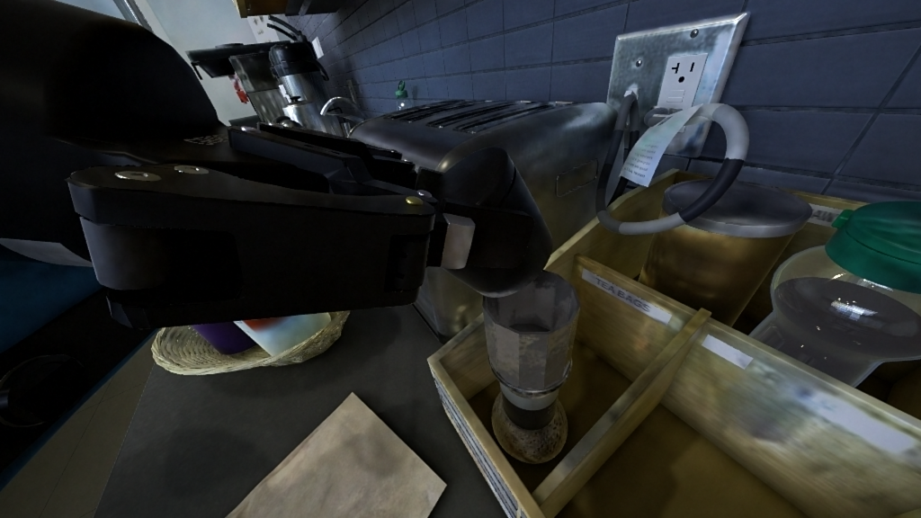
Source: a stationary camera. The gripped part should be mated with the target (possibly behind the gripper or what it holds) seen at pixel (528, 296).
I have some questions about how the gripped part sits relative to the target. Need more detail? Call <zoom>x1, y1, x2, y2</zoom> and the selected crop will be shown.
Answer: <zoom>410, 100, 690, 380</zoom>
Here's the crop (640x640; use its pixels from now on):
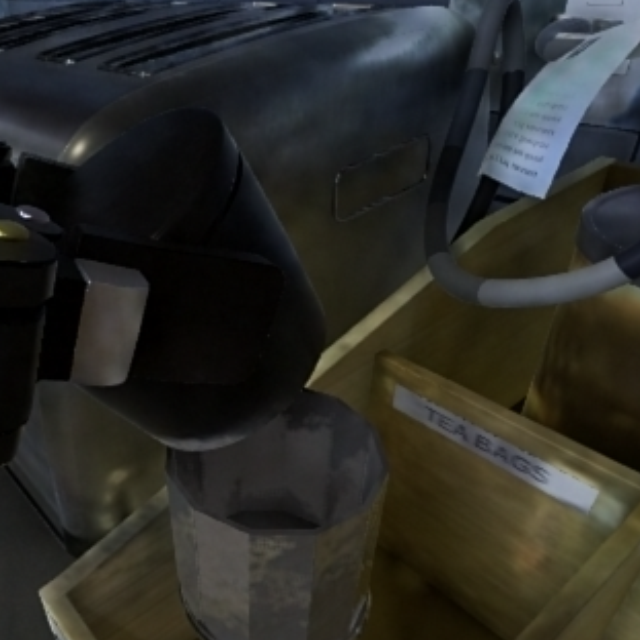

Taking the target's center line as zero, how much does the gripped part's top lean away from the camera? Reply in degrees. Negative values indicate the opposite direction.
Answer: -10.3

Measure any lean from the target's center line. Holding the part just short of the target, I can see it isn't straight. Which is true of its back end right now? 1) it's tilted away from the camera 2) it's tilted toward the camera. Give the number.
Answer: 2

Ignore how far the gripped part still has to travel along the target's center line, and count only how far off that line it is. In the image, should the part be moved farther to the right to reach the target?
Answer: Yes

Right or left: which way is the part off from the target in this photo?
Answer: It's off to the left.

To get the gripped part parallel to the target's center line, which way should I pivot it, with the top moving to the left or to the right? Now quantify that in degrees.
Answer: 29.0° right

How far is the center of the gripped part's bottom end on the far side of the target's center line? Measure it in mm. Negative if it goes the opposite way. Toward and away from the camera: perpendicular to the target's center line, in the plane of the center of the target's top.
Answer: 16.3

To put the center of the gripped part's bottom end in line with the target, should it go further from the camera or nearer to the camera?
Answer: nearer

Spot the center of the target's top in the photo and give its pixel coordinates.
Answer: [271, 448]

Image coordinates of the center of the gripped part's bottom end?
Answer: [228, 362]

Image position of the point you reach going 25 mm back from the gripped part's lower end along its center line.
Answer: [169, 295]

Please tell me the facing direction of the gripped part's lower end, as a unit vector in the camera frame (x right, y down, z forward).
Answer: [0.62, 0.59, 0.52]

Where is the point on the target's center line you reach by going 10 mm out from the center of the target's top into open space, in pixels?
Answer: [272, 415]

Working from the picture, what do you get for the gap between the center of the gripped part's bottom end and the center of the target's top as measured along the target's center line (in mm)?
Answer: 12.5

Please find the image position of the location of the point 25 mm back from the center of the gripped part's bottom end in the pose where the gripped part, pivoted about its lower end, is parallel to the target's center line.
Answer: [225, 270]

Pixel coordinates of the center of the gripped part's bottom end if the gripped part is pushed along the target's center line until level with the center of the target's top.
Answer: [229, 402]

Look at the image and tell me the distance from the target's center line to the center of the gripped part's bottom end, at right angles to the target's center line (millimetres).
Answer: 18.9
